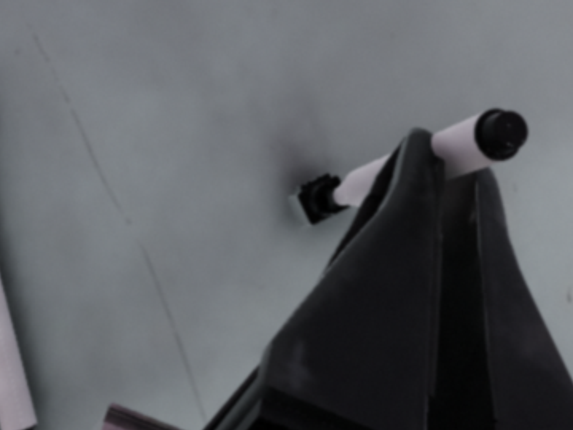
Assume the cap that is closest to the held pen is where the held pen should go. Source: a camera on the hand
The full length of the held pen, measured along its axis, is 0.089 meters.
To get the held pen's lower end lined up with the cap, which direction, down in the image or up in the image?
up
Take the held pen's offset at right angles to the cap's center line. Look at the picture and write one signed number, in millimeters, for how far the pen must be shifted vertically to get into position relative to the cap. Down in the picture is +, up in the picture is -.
-1.6 mm
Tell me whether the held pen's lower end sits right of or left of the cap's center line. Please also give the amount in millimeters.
left, 3.2 mm
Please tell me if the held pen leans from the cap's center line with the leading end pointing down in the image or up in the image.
down
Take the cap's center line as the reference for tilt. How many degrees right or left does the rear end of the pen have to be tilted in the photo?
9° left.
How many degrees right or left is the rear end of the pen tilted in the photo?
9° right.
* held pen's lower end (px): [335, 198]
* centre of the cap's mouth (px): [330, 198]
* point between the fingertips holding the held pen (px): [407, 190]
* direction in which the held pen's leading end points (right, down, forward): [-0.42, 0.18, 0.89]
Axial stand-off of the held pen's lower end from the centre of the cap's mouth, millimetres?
Hard to tell when looking along the axis: about 17 to 44 mm. A look from the side would settle it.
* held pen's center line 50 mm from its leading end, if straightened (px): [378, 184]
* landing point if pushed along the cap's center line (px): [319, 203]
